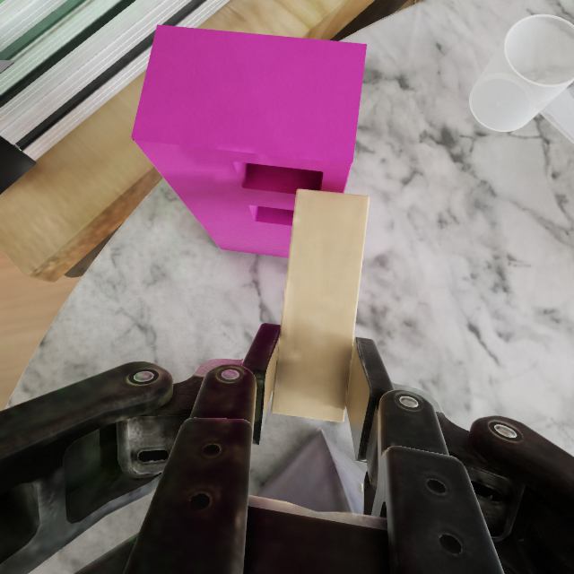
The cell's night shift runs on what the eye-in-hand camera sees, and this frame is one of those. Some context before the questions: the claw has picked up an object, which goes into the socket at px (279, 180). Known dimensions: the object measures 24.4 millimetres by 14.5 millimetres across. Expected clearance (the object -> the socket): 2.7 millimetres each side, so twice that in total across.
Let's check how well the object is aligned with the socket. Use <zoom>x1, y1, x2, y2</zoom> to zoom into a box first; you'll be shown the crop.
<zoom>160, 130, 510, 480</zoom>
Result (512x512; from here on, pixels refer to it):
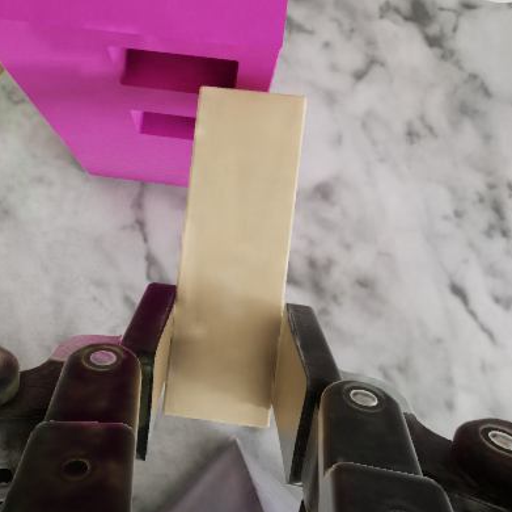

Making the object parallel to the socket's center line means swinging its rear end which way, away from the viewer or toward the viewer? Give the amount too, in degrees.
Toward, 9°

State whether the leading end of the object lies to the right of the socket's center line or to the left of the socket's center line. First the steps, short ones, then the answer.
Leading end at [251, 98], socket at [175, 73]
Gap along the axis ≈ 3.5 mm
Pushed straight in, it lands at [253, 84]
Its miss has a component of 78.8 px to the right
Scale that way ≈ 4.15 px/mm
Offset = 78.8 / 4.15 = 19.0 mm
Final answer: Right

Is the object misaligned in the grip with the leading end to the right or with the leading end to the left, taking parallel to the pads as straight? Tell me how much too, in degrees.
Left, 1°

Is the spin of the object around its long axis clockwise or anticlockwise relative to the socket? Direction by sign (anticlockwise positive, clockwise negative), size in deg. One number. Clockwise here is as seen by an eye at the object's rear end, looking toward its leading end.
0

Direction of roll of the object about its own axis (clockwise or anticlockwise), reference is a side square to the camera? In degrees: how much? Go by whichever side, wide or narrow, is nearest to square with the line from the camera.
Clockwise, 2°

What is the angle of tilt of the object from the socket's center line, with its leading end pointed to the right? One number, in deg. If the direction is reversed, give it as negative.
-1

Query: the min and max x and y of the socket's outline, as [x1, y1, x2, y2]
[107, 45, 239, 98]

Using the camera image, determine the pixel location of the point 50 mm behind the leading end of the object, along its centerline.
[227, 306]

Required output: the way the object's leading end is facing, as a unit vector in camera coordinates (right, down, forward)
[0.12, -0.99, 0.01]

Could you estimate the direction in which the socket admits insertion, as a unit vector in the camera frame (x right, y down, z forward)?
[0.14, -0.98, 0.16]

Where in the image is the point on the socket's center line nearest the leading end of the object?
[173, 87]
